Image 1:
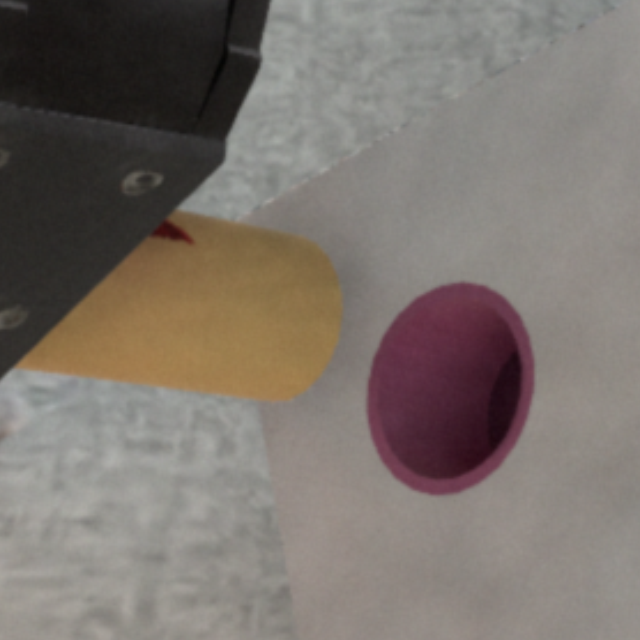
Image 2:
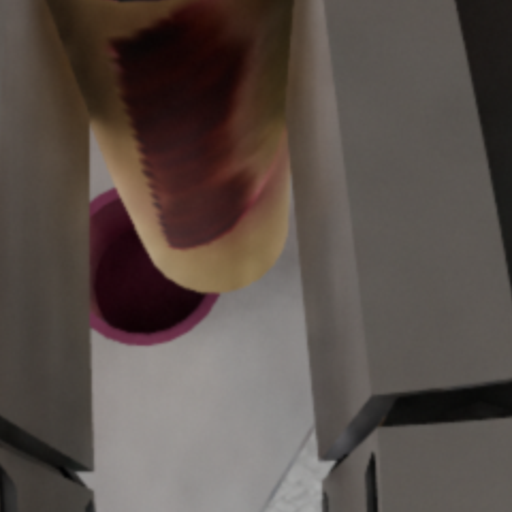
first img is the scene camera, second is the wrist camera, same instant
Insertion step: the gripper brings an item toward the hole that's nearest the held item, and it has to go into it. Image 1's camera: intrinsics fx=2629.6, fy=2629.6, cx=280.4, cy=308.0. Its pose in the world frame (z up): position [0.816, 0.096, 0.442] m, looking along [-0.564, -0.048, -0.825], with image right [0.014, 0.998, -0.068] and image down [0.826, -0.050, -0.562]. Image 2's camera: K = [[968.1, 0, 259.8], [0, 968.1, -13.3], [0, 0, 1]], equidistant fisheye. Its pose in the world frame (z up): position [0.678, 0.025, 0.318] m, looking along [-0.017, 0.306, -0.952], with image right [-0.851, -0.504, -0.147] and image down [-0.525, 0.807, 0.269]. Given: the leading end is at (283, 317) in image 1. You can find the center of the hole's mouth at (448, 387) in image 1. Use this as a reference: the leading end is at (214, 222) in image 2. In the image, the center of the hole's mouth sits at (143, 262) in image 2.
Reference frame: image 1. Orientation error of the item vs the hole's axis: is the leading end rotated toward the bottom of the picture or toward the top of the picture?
up

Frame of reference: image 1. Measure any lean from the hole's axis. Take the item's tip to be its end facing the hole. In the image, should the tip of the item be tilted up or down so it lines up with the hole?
down

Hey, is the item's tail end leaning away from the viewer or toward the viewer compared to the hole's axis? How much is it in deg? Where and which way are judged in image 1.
away, 1°

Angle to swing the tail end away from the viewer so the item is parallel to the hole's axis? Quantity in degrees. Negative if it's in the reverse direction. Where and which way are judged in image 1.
-1

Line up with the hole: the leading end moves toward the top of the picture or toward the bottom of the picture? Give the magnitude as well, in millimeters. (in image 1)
down, 3.0 mm

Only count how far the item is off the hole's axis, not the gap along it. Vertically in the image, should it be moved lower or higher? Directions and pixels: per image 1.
Lower

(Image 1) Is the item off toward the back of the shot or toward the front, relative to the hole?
Toward the back

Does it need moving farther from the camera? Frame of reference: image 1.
No.

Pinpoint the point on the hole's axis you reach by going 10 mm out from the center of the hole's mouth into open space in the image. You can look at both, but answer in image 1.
(384, 372)

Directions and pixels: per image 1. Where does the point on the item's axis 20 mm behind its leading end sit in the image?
(135, 293)

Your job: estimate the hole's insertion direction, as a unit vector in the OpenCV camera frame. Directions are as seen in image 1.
[0.68, 0.17, 0.71]

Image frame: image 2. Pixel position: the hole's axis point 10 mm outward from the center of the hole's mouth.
(134, 247)

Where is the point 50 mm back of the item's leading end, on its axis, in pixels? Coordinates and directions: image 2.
(179, 18)

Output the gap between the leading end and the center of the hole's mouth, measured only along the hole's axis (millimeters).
16.0 mm

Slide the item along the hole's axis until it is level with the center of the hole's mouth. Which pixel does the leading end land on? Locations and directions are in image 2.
(219, 249)

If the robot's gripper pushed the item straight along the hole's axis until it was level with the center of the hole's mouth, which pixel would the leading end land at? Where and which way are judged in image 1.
(386, 343)

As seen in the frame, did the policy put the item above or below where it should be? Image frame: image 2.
Above

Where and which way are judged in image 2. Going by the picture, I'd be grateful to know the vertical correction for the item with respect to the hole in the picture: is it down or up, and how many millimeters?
Down, 1.9 mm
